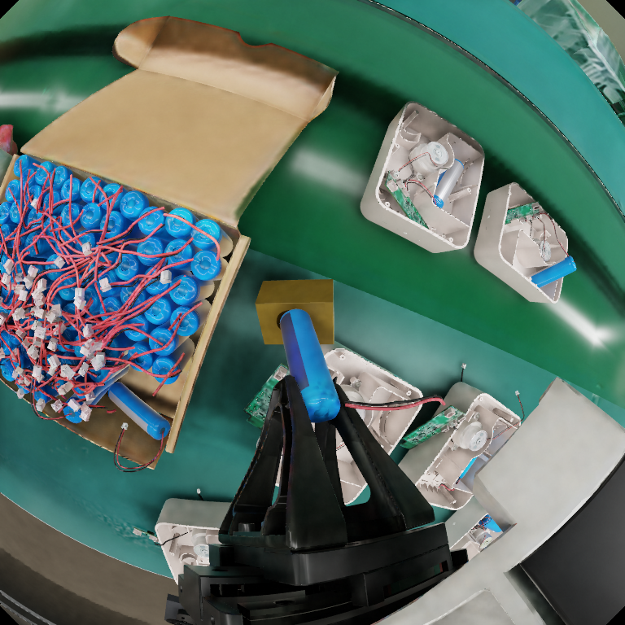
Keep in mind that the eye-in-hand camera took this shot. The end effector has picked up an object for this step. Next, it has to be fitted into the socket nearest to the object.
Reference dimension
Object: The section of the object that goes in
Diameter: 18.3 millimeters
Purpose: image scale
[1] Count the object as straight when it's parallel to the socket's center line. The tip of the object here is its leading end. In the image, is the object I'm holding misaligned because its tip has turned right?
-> No

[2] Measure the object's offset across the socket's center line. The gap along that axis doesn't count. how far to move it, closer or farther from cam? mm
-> farther, 4.1 mm

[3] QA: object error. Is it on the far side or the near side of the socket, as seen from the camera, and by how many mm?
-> Near side, 4.1 mm

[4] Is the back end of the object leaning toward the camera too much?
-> Yes

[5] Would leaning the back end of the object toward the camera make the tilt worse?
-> Yes

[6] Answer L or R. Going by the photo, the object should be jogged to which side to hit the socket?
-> L

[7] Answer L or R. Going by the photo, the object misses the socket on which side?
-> R

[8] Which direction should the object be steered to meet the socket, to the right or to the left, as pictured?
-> It should be steered to the left.
